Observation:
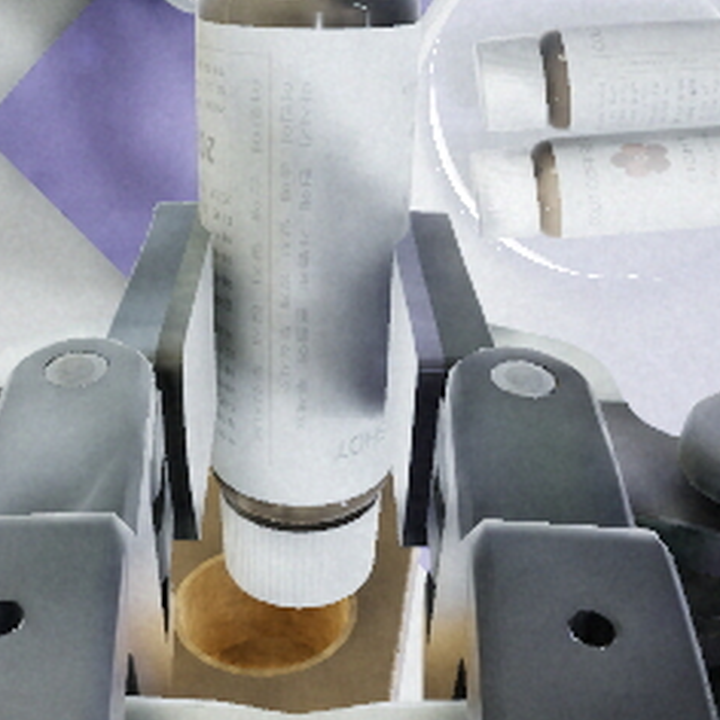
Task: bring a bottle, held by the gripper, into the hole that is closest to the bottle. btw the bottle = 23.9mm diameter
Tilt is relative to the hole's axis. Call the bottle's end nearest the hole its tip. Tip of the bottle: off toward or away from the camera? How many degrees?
Toward, 2°
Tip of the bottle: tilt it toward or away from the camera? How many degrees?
Away, 2°
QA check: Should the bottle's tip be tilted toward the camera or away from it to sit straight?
The tip should be tilted 2° away from the camera.
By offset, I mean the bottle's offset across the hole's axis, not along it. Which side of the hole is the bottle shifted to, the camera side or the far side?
The far side, 1.3 mm.
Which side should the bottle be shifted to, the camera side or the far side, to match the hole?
The camera side, 1.3 mm.
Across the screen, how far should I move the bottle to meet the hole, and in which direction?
5.2 mm to the left
